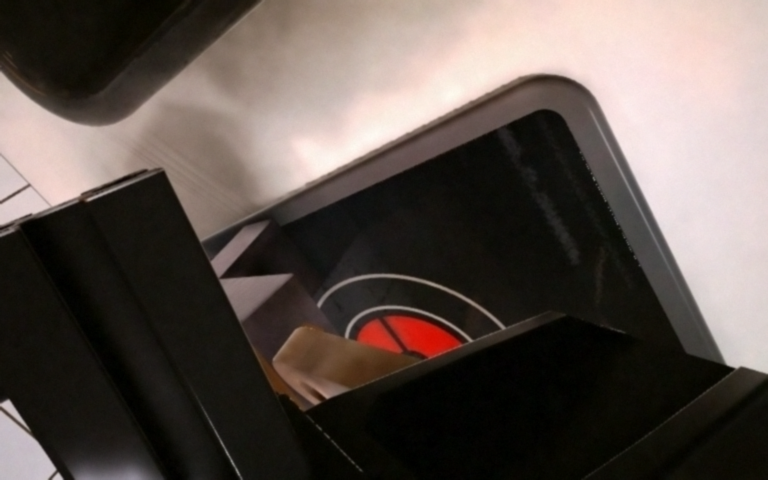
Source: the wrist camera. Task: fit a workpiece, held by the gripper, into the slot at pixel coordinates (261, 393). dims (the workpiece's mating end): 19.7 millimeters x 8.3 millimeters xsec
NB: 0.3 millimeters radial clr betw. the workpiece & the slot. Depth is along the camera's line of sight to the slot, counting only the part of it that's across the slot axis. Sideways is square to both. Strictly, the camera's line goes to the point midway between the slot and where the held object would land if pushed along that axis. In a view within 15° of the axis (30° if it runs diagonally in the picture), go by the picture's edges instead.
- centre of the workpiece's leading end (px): (298, 365)
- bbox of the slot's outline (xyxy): [217, 346, 301, 440]
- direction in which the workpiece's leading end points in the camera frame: [-0.65, -0.01, 0.76]
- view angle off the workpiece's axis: 34°
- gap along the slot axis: 14.1 mm
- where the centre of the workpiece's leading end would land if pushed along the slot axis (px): (269, 359)
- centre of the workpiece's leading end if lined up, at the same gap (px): (289, 403)
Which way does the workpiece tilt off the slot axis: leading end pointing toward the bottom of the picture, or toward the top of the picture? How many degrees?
3° up
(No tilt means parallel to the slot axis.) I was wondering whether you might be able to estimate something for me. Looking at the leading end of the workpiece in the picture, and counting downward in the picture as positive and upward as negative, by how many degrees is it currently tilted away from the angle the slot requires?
-3°
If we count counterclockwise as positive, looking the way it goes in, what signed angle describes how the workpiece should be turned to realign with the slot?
-8°
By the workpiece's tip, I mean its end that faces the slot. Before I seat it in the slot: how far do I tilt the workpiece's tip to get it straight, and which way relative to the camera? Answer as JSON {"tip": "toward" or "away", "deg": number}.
{"tip": "away", "deg": 6}
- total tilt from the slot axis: 7°
